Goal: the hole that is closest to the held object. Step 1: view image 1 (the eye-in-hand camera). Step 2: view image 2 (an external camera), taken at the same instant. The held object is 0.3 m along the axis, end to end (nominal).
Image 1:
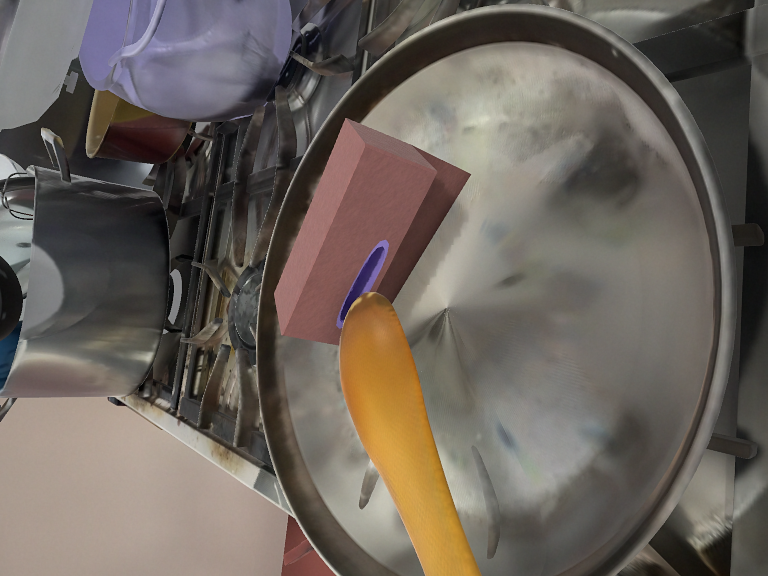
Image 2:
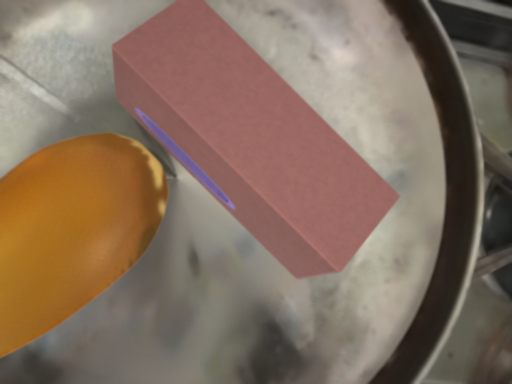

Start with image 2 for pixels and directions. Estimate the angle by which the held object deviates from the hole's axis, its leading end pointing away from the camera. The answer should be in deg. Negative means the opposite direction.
-1
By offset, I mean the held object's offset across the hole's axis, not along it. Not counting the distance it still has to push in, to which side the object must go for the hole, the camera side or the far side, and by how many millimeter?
To the far side, 2 mm.
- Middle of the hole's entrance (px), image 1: (362, 286)
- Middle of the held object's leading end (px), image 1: (351, 310)
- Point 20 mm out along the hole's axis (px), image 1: (373, 312)
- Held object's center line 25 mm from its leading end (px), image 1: (365, 348)
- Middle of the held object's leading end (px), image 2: (150, 153)
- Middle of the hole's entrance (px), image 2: (185, 159)
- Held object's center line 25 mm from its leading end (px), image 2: (89, 204)
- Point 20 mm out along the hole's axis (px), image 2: (141, 198)
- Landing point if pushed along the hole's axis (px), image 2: (168, 137)
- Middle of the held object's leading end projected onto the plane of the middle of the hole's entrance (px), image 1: (346, 299)
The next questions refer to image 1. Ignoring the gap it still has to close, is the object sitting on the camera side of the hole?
No
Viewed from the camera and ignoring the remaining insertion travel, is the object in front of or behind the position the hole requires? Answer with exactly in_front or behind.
behind
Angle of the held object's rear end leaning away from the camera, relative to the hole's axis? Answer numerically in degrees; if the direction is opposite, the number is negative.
1
